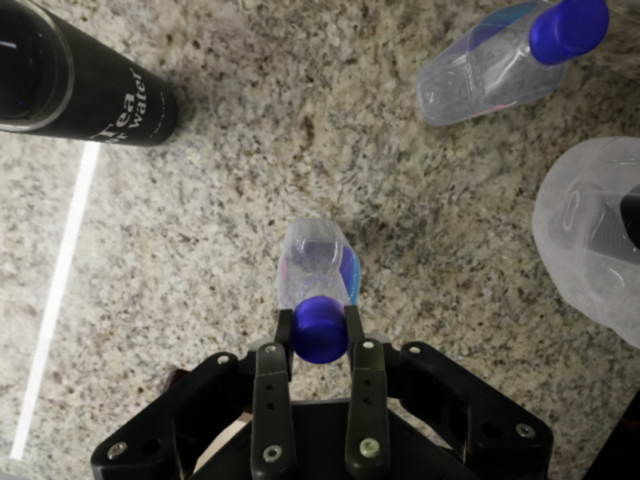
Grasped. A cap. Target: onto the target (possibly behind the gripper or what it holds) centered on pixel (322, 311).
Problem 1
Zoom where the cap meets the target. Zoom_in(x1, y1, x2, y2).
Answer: zoom_in(270, 260, 380, 370)
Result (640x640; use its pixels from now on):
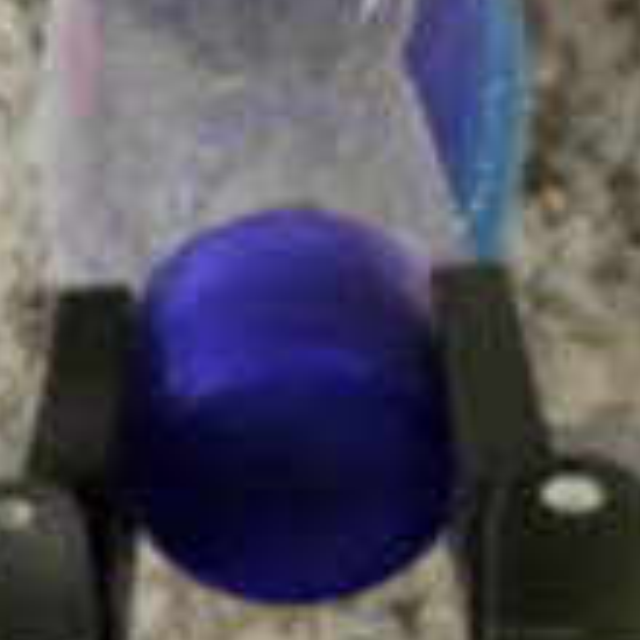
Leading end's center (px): [289, 338]
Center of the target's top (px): [308, 297]
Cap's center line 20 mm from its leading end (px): [295, 484]
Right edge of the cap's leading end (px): [446, 323]
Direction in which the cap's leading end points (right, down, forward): [-0.03, -0.44, 0.90]
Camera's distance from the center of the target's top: 21.4 cm
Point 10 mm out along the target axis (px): [313, 339]
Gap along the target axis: 15 mm
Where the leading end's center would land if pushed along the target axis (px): [282, 275]
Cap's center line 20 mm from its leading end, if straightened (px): [299, 438]
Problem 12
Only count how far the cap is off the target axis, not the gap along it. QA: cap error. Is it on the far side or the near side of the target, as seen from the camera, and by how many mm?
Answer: Near side, 3 mm
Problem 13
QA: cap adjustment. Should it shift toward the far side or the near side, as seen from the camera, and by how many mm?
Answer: Far side, 3 mm
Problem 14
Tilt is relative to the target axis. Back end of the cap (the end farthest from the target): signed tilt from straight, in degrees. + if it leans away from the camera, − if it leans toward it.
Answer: 13°
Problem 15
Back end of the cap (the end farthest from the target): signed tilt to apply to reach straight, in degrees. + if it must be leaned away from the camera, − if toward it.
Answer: -13°
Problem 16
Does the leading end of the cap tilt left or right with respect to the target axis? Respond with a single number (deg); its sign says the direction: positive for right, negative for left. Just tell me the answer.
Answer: 2
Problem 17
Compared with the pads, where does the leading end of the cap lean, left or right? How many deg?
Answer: 0°
